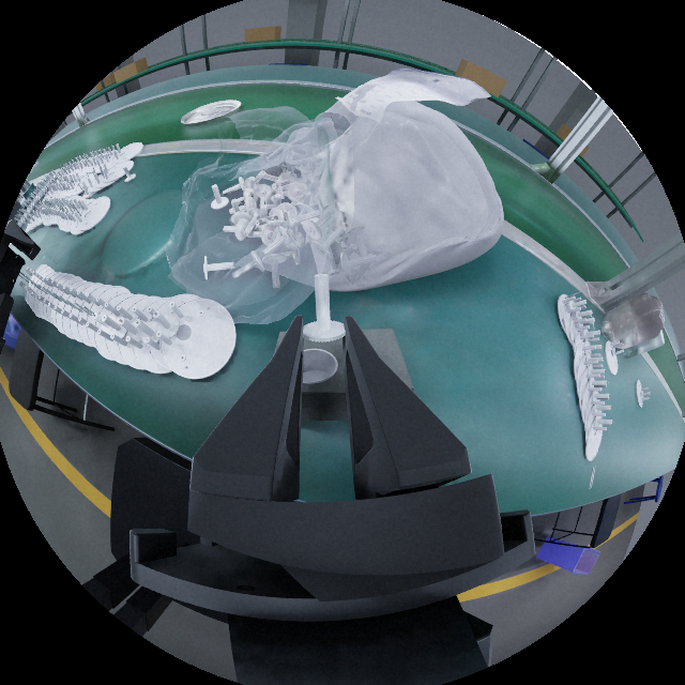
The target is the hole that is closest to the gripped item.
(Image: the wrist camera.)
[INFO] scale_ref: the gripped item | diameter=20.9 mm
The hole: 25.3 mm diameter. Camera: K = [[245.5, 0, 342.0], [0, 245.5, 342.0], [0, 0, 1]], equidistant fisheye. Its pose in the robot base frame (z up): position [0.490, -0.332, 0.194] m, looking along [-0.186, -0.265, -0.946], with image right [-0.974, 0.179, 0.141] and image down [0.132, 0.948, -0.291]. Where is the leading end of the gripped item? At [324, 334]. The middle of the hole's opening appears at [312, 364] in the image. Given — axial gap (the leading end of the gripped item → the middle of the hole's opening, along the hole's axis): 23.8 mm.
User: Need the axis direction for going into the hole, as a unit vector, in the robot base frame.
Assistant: [0.00, 0.58, -0.81]

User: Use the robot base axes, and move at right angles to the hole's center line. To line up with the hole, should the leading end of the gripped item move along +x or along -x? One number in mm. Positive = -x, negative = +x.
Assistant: -6.3

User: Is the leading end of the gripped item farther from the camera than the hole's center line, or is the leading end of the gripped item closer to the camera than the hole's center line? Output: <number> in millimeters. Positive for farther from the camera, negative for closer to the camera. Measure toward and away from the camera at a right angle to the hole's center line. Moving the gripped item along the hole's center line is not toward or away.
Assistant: -6.0

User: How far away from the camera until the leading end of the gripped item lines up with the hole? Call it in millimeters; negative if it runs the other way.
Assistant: 6.0

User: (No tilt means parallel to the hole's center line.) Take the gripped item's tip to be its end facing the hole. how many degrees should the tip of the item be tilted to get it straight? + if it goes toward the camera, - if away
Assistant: -11°

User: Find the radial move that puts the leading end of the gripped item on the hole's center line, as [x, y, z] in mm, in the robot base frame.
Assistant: [6.3, -5.4, -3.9]

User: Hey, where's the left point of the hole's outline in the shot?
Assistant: [288, 366]

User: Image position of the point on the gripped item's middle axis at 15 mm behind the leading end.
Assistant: [322, 303]

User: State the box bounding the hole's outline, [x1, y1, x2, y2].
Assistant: [288, 349, 335, 382]

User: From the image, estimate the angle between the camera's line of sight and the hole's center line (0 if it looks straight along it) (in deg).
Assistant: 47

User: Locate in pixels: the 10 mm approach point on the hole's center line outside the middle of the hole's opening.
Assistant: [310, 350]

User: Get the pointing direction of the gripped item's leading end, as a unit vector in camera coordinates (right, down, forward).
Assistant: [0.02, 0.89, 0.45]

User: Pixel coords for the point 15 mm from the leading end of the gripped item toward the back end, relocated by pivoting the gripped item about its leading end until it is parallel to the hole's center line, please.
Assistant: [323, 305]

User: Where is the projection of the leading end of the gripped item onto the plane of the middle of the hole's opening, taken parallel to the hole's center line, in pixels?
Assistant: [325, 371]
